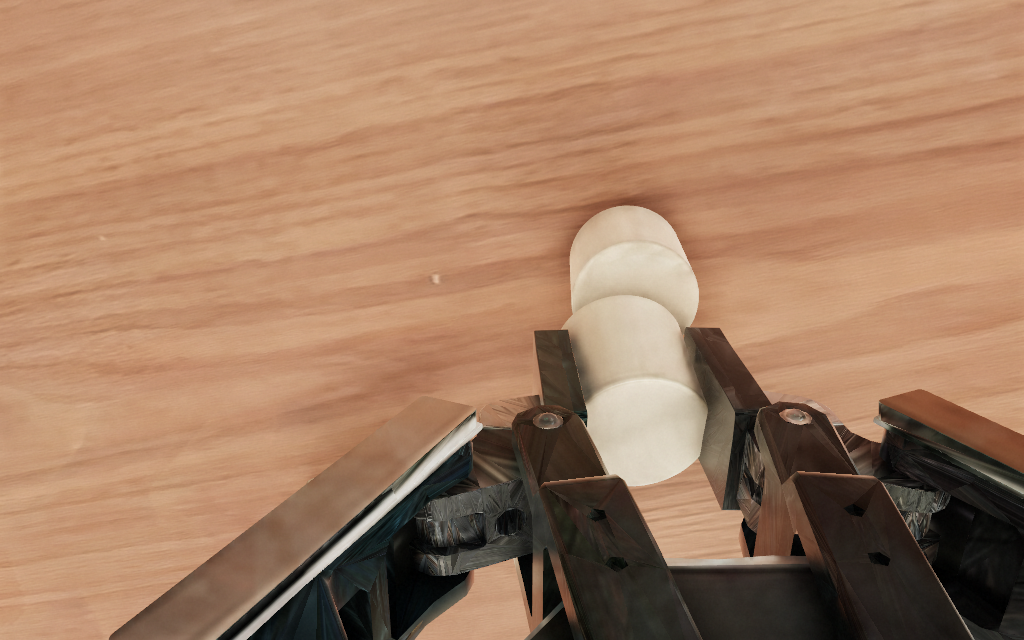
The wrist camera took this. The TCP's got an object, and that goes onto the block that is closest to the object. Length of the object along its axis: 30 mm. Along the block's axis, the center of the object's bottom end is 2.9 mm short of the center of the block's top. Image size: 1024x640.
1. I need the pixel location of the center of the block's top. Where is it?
[635, 301]
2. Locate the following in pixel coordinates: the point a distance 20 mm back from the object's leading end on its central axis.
[631, 403]
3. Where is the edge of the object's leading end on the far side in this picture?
[629, 394]
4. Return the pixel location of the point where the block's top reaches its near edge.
[622, 242]
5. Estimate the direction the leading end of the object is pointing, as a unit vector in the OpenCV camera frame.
[-0.03, -0.55, 0.83]
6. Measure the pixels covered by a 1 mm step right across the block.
4.5
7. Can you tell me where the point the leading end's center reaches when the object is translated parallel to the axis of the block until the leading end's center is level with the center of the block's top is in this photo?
[616, 341]
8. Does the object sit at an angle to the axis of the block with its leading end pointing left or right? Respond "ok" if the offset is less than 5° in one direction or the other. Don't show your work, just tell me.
ok
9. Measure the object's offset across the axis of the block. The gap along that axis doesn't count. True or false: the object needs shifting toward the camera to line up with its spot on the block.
True
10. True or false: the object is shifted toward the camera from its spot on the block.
False
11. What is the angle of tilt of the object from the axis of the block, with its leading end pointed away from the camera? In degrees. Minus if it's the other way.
-10
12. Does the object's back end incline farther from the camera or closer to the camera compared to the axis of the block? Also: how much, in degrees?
10° farther
